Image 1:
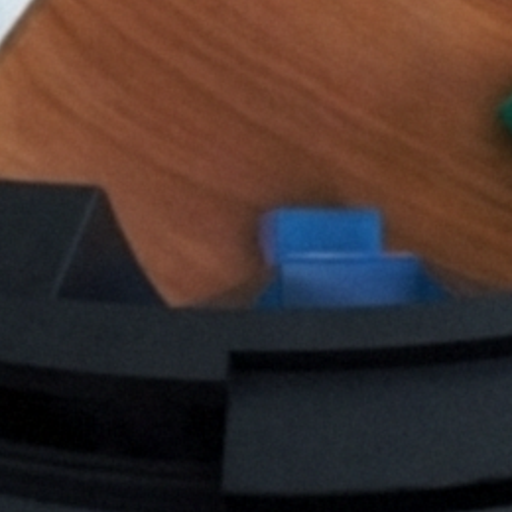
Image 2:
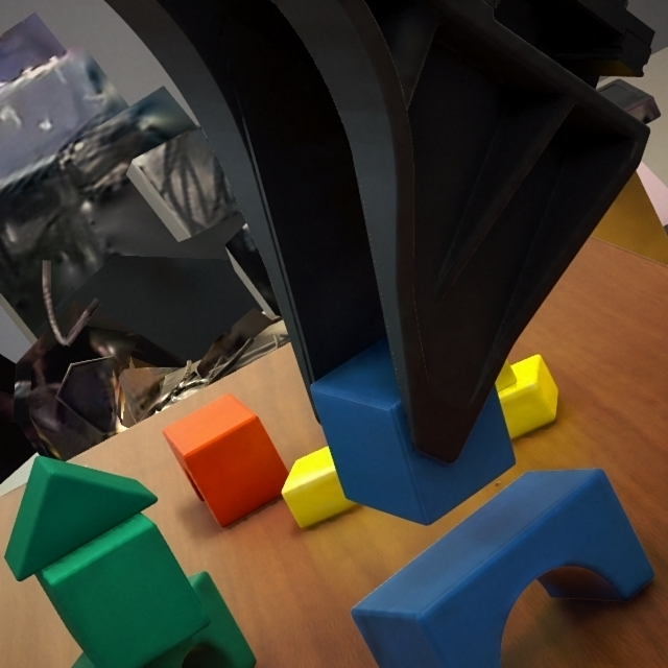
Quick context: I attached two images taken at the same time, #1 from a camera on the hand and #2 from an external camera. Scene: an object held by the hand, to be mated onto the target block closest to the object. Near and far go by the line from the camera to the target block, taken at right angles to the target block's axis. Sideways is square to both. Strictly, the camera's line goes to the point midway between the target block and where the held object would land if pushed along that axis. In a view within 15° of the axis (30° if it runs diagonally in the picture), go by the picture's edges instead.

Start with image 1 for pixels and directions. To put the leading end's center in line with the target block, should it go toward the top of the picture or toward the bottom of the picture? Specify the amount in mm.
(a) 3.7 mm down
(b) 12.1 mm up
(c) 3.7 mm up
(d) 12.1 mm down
a

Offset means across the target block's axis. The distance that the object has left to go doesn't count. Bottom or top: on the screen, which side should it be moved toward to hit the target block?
bottom

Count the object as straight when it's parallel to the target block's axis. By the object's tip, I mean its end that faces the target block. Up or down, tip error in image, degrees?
Up 7°

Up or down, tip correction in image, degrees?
Down 7°

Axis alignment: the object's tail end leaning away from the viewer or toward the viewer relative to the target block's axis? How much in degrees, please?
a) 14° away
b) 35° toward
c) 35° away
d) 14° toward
d
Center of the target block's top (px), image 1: (331,320)
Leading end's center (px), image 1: (348,310)
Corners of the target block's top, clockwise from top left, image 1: (276,208), (382,208), (386,423), (277,431)
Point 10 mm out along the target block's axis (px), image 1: (341,323)
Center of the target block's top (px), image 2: (476,537)
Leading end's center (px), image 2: (430,482)
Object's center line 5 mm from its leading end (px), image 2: (425,462)
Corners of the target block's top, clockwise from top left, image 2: (345,610), (526,468), (604,465), (418,615)
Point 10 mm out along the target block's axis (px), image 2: (456,499)
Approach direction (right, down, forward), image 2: [0.45, 0.87, 0.19]
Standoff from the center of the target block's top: 16.8 mm
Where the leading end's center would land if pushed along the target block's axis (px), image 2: (464,546)
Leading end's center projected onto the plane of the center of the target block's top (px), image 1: (331,305)

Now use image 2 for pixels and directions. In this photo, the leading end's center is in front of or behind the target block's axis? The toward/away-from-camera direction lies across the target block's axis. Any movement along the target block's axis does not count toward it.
In front
